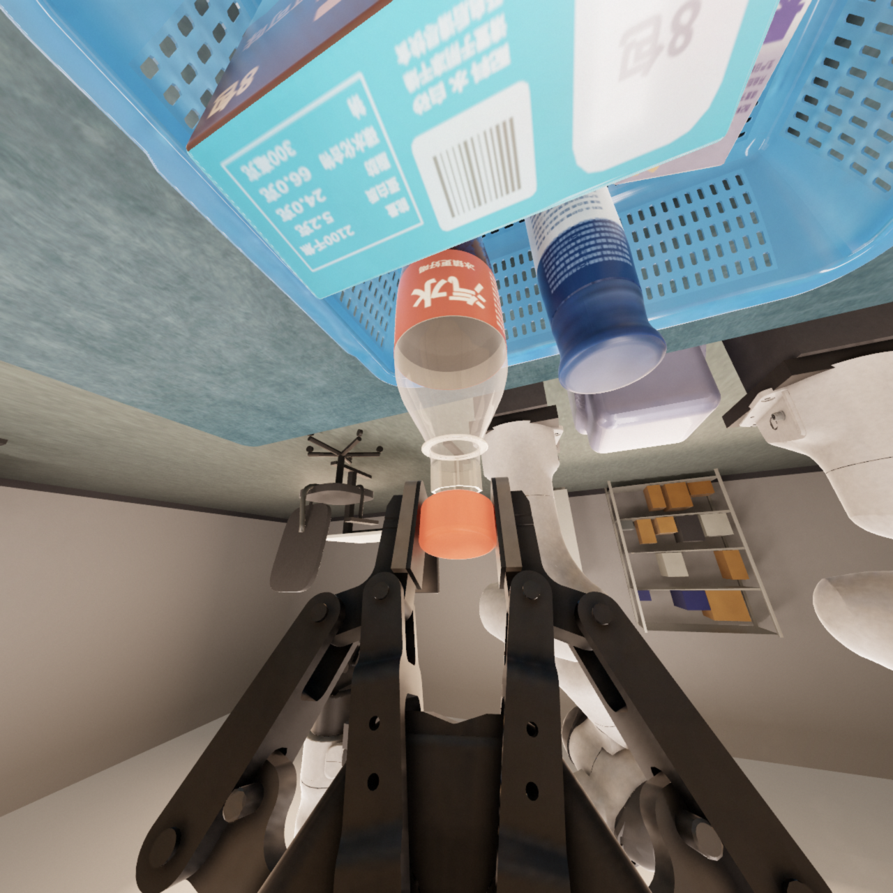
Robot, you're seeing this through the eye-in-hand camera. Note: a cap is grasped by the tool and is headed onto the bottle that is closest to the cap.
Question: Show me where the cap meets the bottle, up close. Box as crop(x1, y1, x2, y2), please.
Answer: crop(390, 450, 510, 570)
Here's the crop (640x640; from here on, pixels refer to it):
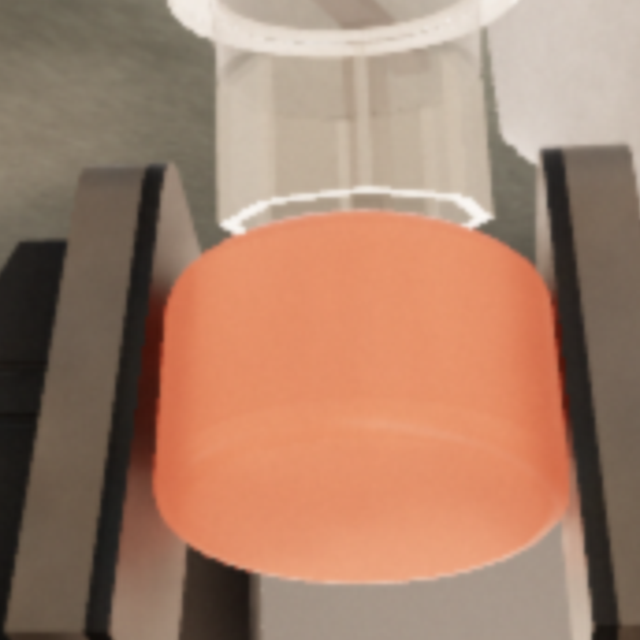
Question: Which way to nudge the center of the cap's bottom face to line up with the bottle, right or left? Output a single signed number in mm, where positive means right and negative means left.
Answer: 0.2
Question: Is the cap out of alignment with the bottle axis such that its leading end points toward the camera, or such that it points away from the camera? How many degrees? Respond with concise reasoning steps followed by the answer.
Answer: If it were straight, the cap would be seen about 80° from end-on
It's seen about 61° from end-on
Its back end leans 80 - 61 = 19° toward the camera, so its leading end points away from the camera
So: Away, 19 degrees
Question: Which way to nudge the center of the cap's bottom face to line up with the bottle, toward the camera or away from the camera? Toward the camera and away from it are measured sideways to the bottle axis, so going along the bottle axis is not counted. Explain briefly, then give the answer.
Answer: Leading end at (358, 304), bottle at (356, 221)
Gap along the axis ≈ 9.9 mm
Pushed straight on, it lands at (351, 178)
Its miss has a component of 43.1 px toward the camera
Scale that way ≈ 2.87 px/mm
Offset = 43.1 / 2.87 = 15.0 mm
So: Away
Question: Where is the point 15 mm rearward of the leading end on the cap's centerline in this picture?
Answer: (362, 494)
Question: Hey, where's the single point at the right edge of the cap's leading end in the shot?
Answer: (549, 299)
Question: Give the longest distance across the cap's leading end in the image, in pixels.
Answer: 381 px
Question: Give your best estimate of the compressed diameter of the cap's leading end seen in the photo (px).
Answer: 189 px
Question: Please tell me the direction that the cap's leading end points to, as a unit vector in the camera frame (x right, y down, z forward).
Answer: [0.00, -0.76, 0.65]
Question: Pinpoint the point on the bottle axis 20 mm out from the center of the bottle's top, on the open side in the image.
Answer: (368, 458)
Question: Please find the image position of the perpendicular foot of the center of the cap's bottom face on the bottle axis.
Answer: (362, 335)
